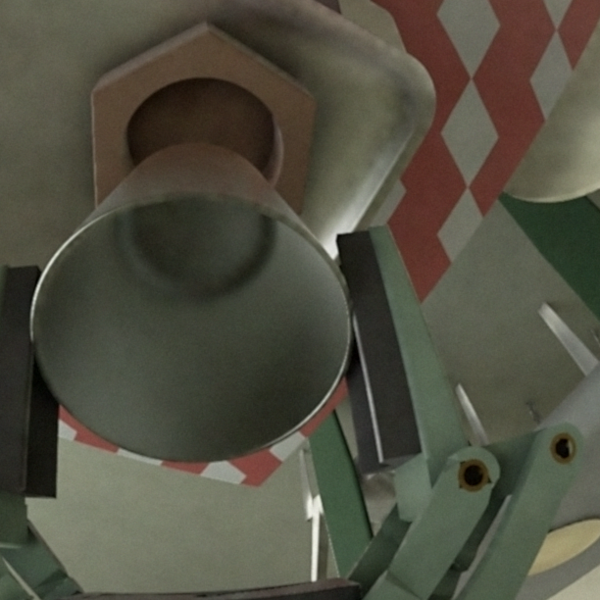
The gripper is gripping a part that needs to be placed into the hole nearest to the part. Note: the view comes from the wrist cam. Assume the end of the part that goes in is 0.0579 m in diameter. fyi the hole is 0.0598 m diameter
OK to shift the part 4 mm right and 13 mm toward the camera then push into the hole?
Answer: No. Swing the part's back end 9 degrees away from the camera, pivoting on its leading end. Then make that move, and guide it straight in.
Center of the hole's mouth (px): [202, 156]
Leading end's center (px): [195, 222]
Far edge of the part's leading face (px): [199, 293]
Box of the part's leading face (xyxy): [114, 142, 276, 293]
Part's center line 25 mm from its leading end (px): [194, 252]
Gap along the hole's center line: 25 mm
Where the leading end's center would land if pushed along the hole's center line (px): [194, 189]
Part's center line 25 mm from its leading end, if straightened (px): [196, 263]
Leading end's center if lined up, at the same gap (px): [204, 186]
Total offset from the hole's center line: 14 mm
